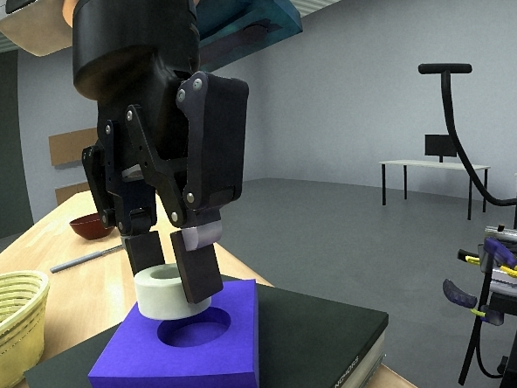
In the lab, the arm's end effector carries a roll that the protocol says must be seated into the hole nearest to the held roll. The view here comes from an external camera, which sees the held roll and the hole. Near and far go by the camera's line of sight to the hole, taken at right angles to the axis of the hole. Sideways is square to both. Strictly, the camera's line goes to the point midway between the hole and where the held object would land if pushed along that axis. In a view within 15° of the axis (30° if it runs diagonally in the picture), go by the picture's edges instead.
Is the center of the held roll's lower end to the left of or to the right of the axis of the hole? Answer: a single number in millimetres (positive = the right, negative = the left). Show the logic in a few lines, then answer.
Bottom at [175, 305], hole at [193, 325]
Gap along the axis ≈ 13.8 mm
Pushed straight in, it lands at [180, 325]
Its miss has a component of 12.9 px to the left
Scale that way ≈ 1.63 px/mm
Offset = 12.9 / 1.63 = 7.9 mm
Answer: -7.9
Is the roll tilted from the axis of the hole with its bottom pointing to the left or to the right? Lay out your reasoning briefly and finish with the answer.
Bottom at [175, 305]
20 mm back along its center line: [170, 272]
If it were straight, that would be at [167, 273]
The difference has a component of 3.1 px to the right
At about 1.73 px/mm, that's 3.1 / 1.73 = 1.8 mm
Its tail end leans asin(1.8 / 20) = 5° that way, so its bottom points to the left
Answer: left
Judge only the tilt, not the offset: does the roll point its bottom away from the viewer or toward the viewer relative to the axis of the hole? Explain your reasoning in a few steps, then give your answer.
If it were straight, the roll would be seen about 65° from end-on
It's seen about 69° from end-on
Its tail end leans 69 - 65 = 4° away from the viewer, so its bottom points toward the viewer
Answer: toward
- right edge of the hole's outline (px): [230, 315]
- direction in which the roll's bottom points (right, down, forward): [0.02, 0.98, 0.22]
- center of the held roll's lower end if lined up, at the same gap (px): [188, 304]
